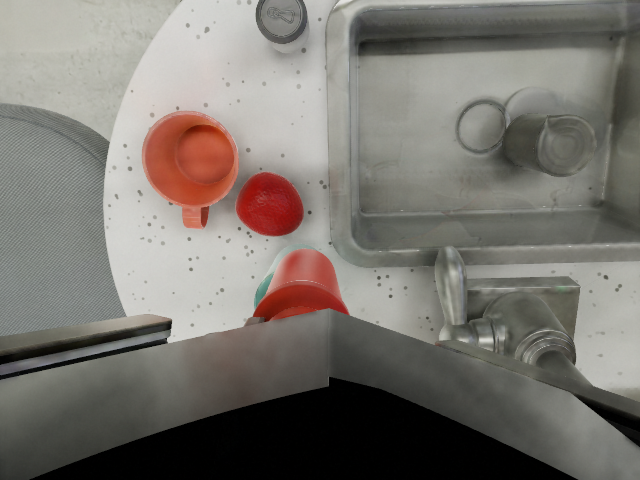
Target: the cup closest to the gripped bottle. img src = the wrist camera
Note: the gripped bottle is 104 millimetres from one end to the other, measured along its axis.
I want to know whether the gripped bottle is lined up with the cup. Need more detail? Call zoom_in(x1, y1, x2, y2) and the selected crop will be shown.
zoom_in(140, 80, 460, 400)
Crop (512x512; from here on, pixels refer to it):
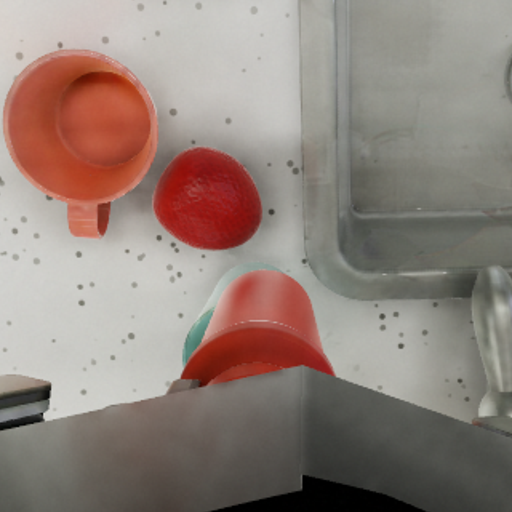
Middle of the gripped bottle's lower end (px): (264, 315)
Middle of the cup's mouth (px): (246, 360)
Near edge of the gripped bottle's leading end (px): (270, 268)
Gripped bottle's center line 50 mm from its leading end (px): (260, 370)
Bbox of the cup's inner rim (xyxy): [185, 303, 307, 416]
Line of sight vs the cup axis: 24 deg
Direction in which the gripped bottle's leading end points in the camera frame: [-0.01, -0.20, 0.98]
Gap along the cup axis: 31.2 mm
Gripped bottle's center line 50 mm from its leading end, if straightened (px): (257, 384)
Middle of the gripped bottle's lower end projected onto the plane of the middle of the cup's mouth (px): (267, 285)
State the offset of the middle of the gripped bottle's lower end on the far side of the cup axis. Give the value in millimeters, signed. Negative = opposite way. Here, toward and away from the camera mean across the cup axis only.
-30.4
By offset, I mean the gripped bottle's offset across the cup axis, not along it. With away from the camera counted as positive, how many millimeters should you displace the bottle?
30.4 mm
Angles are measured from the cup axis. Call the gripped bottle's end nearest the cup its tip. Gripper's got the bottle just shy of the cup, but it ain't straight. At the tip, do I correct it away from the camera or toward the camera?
Toward
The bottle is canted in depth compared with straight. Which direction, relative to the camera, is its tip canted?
Away from the camera
